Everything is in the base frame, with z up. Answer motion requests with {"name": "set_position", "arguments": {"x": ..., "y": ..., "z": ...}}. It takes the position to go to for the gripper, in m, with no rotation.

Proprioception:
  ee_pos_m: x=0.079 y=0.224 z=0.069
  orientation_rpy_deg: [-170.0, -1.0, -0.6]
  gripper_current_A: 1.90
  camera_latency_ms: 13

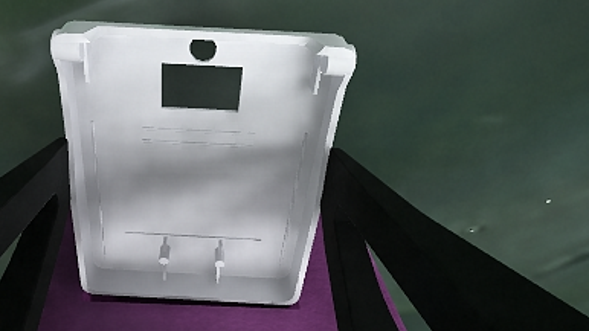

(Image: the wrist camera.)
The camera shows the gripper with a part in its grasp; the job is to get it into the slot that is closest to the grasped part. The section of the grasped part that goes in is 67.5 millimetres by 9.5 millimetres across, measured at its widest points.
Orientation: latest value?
[-170.0, -1.0, -0.6]
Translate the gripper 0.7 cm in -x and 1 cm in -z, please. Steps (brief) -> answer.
Now at x=0.079 y=0.224 z=0.069
Move by x=-0.007 y=0.000 z=-0.010
x: 0.079 - 0.007 = 0.072
y: 0.224 + 0.000 = 0.224
z: 0.069 - 0.010 = 0.059
=> {"name": "set_position", "arguments": {"x": 0.072, "y": 0.224, "z": 0.059}}
